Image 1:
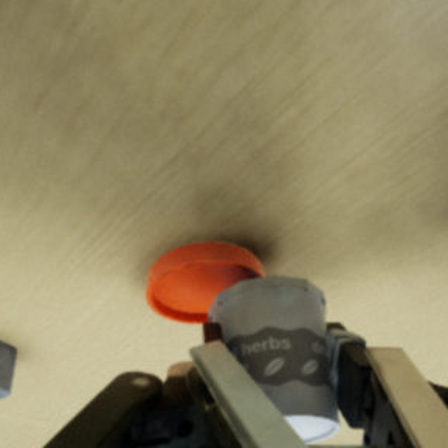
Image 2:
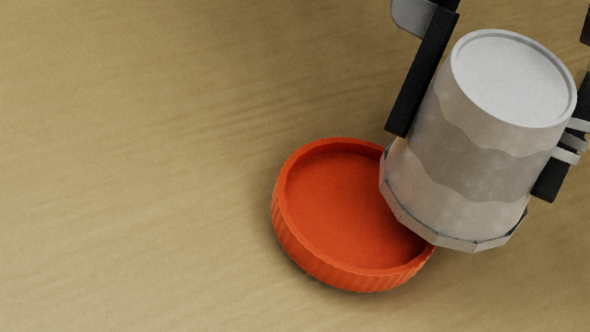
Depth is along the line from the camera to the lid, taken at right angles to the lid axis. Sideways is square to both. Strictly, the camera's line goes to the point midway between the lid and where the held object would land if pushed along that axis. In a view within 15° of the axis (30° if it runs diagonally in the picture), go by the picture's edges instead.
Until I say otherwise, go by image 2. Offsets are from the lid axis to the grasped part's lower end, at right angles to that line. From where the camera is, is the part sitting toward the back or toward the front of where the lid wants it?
back

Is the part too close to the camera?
No.

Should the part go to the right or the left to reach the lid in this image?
The left

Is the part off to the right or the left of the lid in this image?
The right

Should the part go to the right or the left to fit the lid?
It should go to the left.
